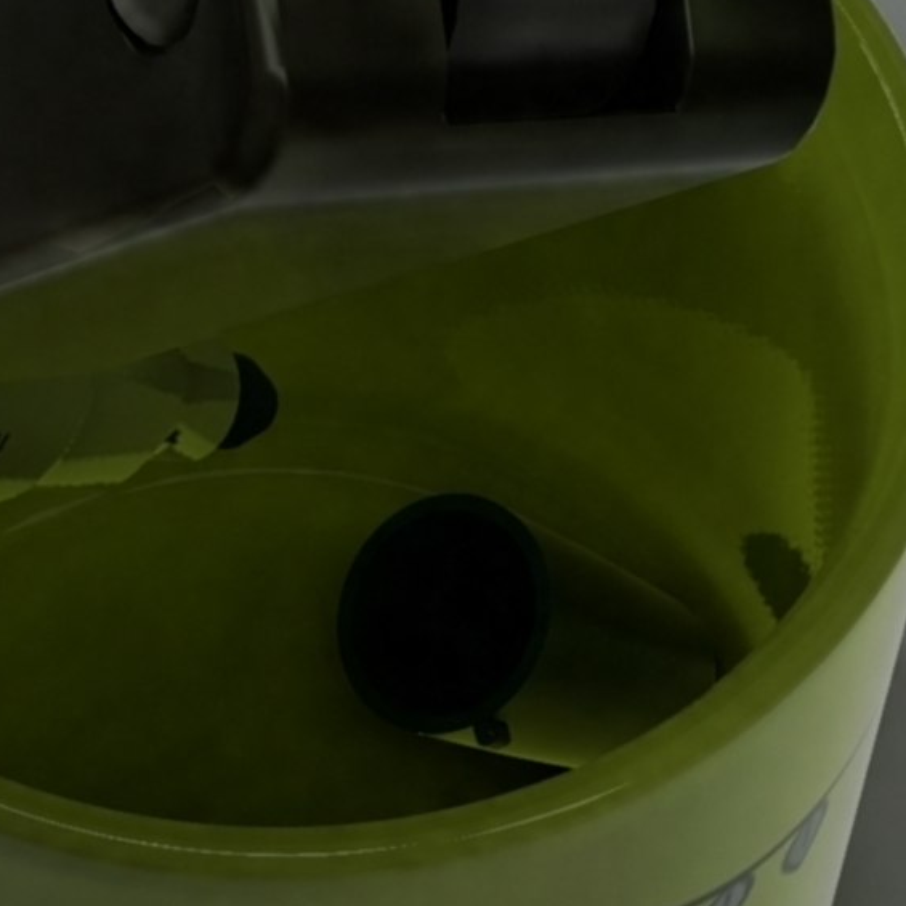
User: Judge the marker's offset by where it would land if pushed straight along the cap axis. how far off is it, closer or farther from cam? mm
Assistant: closer, 3.0 mm
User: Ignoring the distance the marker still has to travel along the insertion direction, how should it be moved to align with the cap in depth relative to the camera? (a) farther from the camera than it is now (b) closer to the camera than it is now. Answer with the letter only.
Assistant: a
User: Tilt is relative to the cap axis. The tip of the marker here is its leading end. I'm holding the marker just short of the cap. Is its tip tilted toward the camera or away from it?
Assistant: Toward the camera.
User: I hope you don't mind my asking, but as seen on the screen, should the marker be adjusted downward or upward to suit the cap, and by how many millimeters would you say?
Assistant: Downward, 8.7 mm
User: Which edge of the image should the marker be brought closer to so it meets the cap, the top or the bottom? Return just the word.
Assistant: bottom
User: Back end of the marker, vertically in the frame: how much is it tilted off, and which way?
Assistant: 9.2°, down
